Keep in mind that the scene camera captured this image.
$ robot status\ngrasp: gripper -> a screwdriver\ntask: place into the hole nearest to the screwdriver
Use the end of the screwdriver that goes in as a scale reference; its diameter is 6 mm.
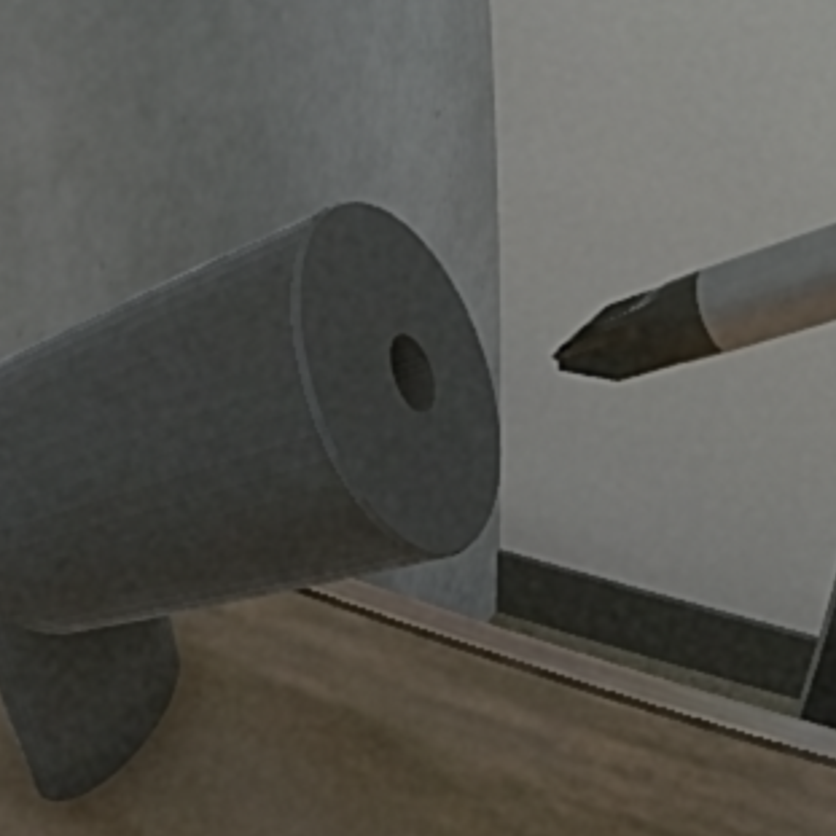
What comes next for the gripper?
Tilt the screwdriver's back end 13° to the far side, pivoting on its leading end. Shift the screwdriver 2.5 mm toward the top of the picture and 0.8 mm to the near side. Then guide it straight in.
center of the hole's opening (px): x=413, y=373
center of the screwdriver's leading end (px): x=559, y=359
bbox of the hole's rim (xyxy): [390, 334, 434, 413]
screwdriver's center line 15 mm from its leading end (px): x=730, y=305
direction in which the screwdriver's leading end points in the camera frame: [-0.63, 0.23, 0.74]
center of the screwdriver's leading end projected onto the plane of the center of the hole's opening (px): x=427, y=401
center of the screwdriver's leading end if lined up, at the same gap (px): x=545, y=329
